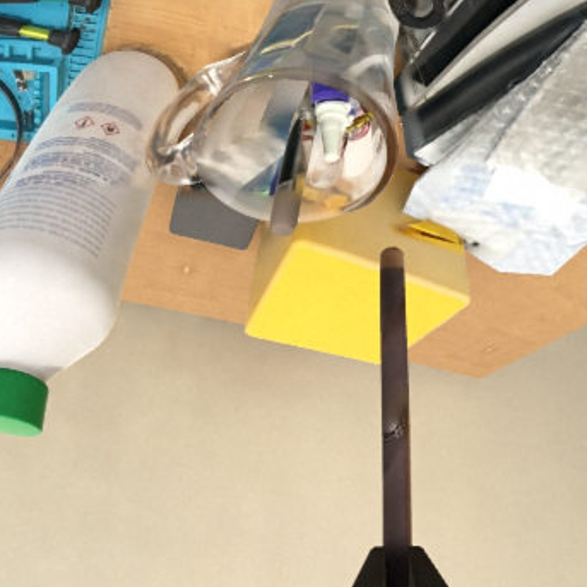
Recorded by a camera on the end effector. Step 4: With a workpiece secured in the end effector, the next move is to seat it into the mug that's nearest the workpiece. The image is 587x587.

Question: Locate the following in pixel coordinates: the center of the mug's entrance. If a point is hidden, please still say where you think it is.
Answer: (292, 158)

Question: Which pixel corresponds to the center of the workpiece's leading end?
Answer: (392, 251)

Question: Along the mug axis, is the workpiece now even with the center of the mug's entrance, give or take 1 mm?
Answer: no

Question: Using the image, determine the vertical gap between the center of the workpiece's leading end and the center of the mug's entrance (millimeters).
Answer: 29 mm

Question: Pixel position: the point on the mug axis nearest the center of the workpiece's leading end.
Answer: (280, 217)

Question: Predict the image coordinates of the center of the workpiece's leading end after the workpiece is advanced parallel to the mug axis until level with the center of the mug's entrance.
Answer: (390, 192)

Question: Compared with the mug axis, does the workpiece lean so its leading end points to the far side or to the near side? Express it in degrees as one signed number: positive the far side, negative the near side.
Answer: -1

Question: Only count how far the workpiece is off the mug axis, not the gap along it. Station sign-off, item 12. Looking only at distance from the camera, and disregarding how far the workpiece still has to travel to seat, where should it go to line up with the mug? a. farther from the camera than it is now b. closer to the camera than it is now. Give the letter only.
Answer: b

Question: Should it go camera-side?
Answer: Yes.

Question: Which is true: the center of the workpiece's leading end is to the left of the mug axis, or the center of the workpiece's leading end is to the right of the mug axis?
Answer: right

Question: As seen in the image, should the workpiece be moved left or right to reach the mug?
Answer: Left
